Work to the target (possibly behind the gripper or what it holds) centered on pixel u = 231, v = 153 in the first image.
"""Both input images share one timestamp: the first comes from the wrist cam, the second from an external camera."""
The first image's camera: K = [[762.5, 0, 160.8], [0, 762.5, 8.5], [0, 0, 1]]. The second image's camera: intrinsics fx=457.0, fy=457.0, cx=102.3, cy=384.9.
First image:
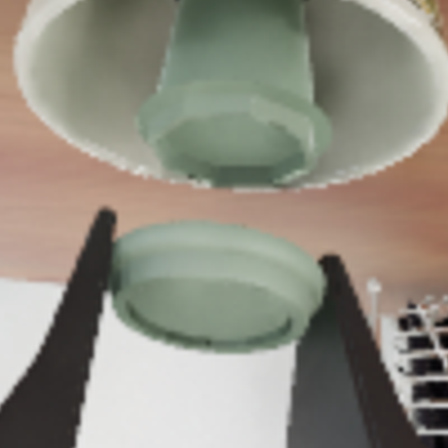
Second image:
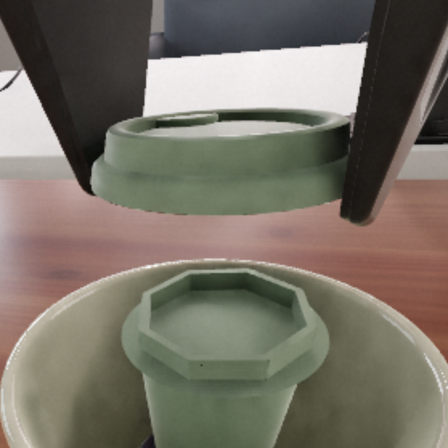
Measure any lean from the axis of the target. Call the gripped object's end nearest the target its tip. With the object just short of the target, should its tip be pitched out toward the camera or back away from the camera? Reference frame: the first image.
Out toward the camera
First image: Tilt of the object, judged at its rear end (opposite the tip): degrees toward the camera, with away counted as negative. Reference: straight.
6.1°
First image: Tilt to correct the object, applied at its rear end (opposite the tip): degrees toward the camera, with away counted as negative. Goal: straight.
-6.1°
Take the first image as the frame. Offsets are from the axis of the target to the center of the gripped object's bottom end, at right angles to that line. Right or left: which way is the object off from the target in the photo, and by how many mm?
Left, 2 mm
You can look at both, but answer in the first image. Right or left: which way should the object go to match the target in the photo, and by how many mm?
Right, 2 mm
